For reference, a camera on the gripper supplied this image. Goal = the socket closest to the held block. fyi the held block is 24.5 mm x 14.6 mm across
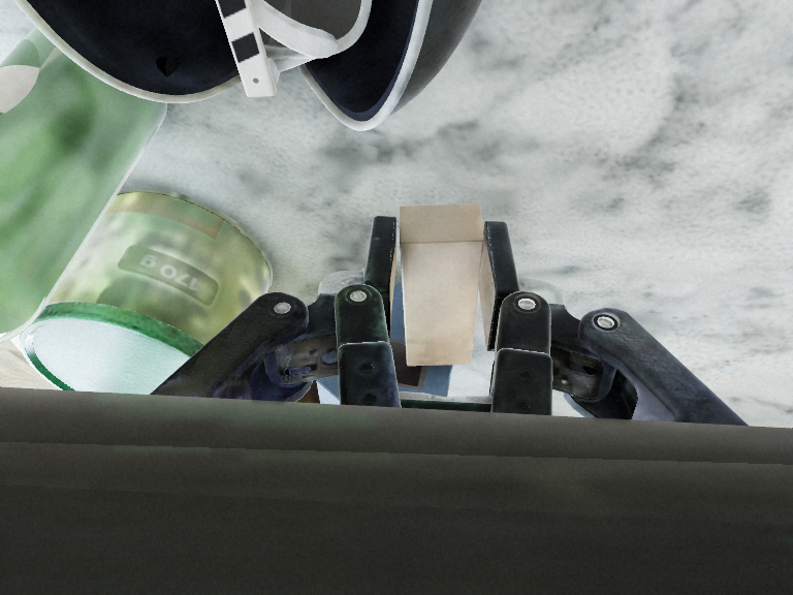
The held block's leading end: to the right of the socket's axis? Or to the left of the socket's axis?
Right
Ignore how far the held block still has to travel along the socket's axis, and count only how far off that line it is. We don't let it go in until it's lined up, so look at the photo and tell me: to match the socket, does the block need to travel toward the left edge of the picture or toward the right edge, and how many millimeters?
Toward the left edge, 19.4 mm
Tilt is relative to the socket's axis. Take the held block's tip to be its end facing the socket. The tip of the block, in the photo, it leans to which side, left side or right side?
right
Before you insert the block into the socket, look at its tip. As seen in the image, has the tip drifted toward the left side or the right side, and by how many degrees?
The right side, 3 degrees
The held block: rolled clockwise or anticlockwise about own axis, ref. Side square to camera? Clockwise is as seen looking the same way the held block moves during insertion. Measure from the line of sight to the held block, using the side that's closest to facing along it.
Anticlockwise
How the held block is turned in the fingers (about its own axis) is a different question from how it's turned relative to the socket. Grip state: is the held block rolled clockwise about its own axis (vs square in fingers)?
No
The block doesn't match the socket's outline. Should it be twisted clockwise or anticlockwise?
clockwise
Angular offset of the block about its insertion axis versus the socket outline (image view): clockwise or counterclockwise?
counterclockwise
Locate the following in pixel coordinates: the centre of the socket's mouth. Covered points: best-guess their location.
[388, 360]
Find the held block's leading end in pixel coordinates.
[437, 349]
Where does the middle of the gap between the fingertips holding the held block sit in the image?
[438, 243]
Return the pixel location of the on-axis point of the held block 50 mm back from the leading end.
[439, 273]
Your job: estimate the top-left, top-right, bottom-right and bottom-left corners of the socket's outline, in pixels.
[359, 335], [426, 348], [417, 386], [348, 373]
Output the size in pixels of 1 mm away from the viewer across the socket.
2.2
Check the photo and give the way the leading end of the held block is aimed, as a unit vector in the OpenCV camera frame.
[0.04, 0.56, 0.83]
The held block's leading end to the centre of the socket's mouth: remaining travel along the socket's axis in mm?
10.6 mm
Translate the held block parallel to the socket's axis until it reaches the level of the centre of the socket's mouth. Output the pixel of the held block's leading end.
[436, 362]
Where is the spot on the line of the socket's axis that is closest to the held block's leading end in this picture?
[388, 347]
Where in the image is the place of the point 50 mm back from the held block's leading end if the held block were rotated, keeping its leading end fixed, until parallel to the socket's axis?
[447, 271]
